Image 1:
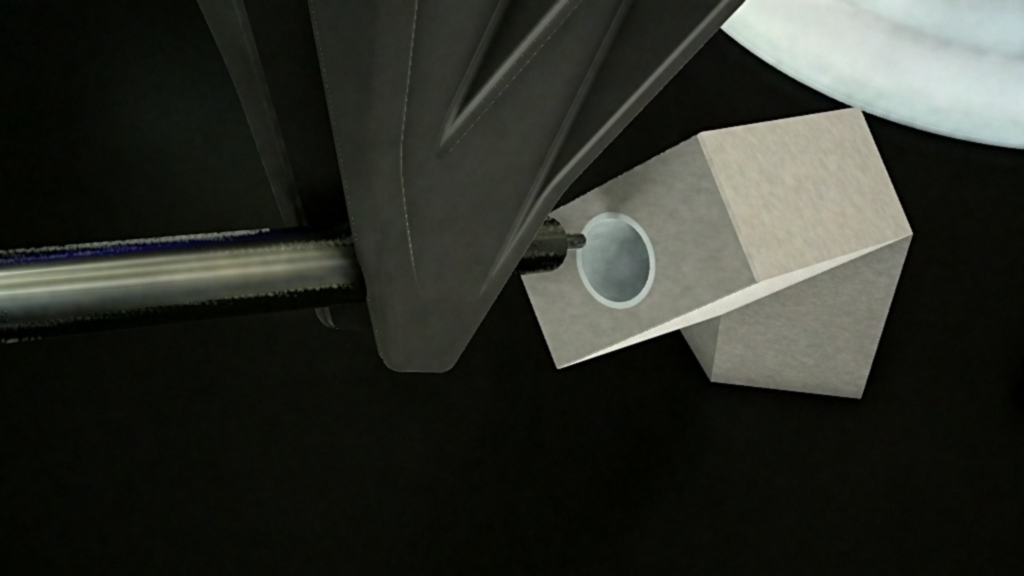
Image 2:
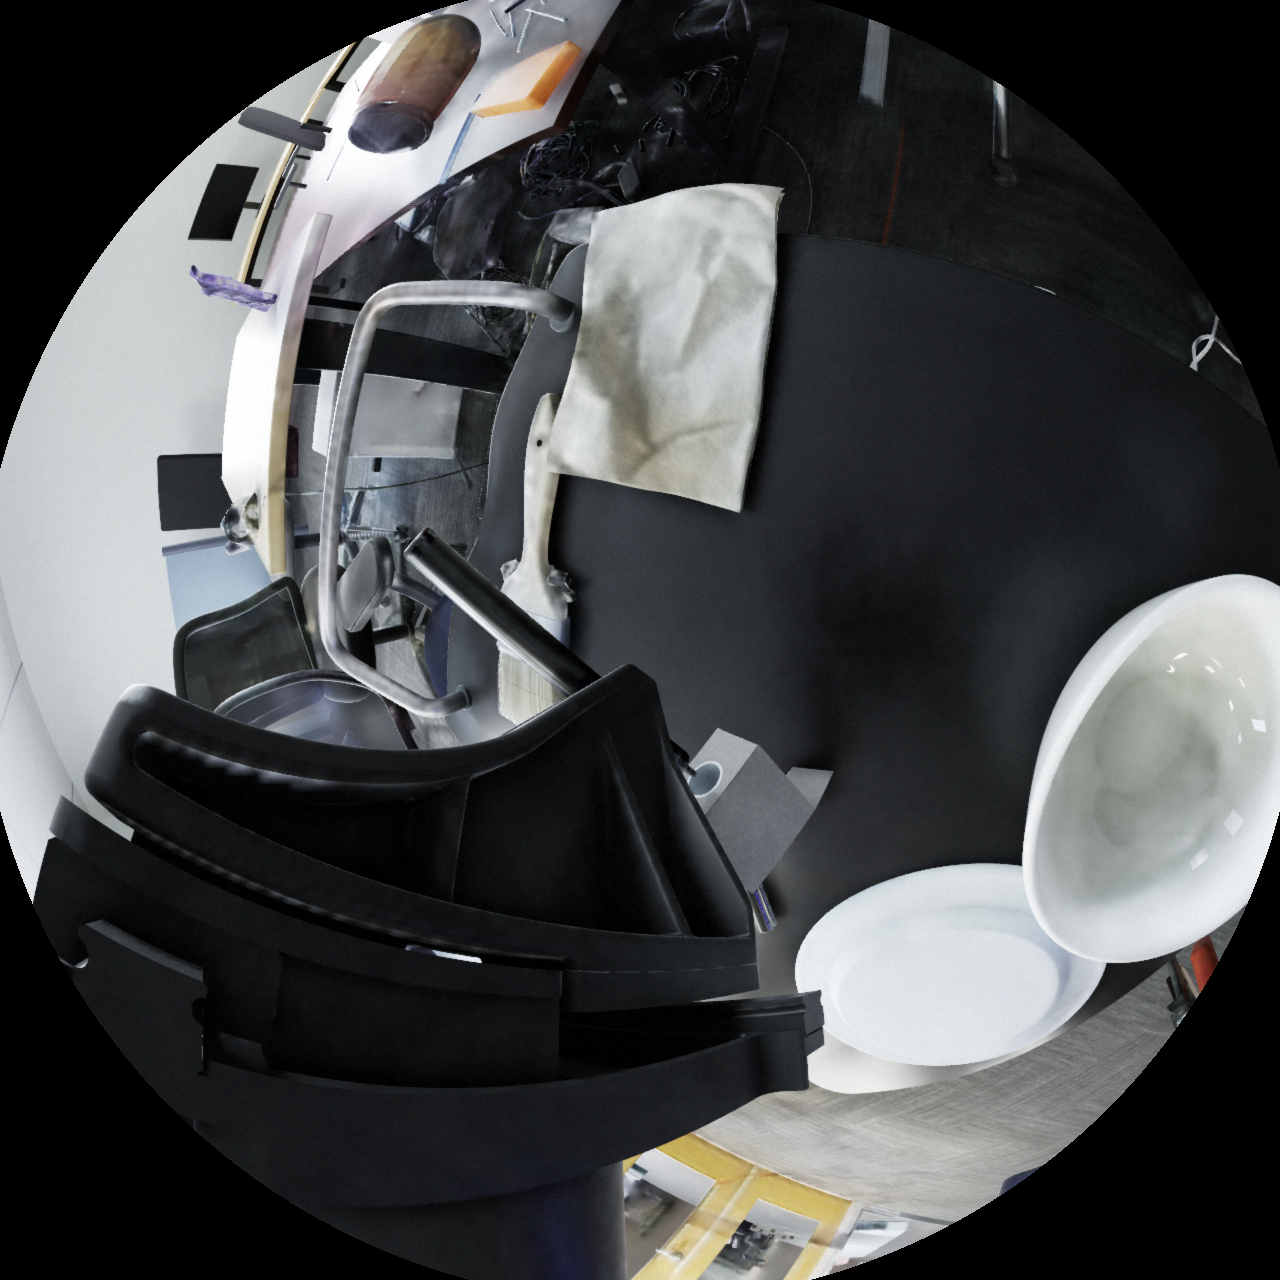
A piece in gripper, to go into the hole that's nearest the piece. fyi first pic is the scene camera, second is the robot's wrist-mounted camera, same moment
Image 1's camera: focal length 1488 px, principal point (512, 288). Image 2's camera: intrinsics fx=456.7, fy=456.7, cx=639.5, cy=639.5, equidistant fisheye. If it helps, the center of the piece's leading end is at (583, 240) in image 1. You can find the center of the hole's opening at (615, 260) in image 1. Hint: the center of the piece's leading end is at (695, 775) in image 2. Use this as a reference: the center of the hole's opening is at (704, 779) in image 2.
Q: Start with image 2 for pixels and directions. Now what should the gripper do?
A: Tilt the piece's rear end 3 deg toward the top of the picture and 4 deg away from the viewer, pivoting on its leading end. Move the piece 1.0 mm toward the top of the picture and 4.0 mm away from the viewer. Then guide it straight in.
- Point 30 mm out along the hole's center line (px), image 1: (482, 294)
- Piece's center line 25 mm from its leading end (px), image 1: (472, 250)
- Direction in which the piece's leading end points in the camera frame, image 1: [0.62, -0.08, 0.78]
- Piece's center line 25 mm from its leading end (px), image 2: (646, 737)
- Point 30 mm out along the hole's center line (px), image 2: (649, 728)
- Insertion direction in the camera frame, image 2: [0.62, 0.67, 0.40]
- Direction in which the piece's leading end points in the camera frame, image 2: [0.63, 0.61, 0.47]
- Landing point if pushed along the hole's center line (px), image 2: (707, 786)
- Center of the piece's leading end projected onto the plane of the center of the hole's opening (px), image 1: (612, 233)

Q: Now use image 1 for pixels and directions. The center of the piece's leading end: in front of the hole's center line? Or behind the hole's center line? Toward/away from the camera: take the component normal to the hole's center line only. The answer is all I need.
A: In front

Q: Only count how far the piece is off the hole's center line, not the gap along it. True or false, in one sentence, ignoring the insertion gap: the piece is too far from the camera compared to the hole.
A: False, it is not too far from the camera.
